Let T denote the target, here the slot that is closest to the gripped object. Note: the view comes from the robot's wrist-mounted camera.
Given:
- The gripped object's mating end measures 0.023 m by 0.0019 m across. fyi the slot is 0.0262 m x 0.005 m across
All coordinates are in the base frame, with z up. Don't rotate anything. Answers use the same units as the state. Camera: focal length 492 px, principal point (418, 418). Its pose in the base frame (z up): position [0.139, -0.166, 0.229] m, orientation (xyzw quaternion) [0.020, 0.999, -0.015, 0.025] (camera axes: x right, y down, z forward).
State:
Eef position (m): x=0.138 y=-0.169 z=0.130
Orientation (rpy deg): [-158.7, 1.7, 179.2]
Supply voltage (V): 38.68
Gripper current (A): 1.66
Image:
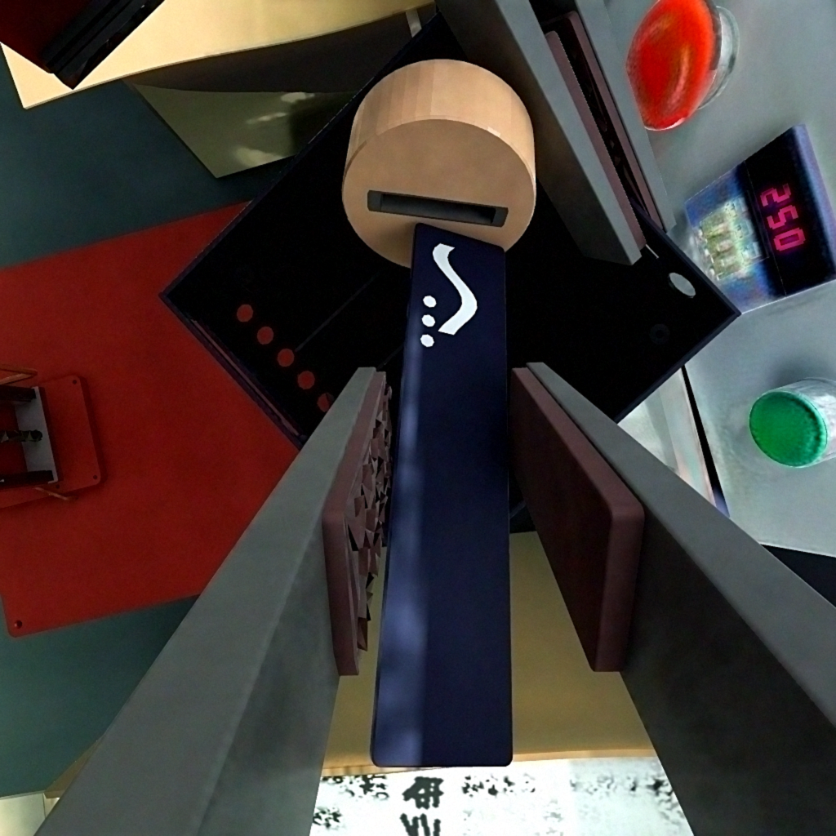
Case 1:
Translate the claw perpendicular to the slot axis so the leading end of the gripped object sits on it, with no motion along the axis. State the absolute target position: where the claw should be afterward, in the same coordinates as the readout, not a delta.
x=0.143 y=-0.172 z=0.137
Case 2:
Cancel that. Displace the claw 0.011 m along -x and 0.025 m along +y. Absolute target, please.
x=0.127 y=-0.144 z=0.130
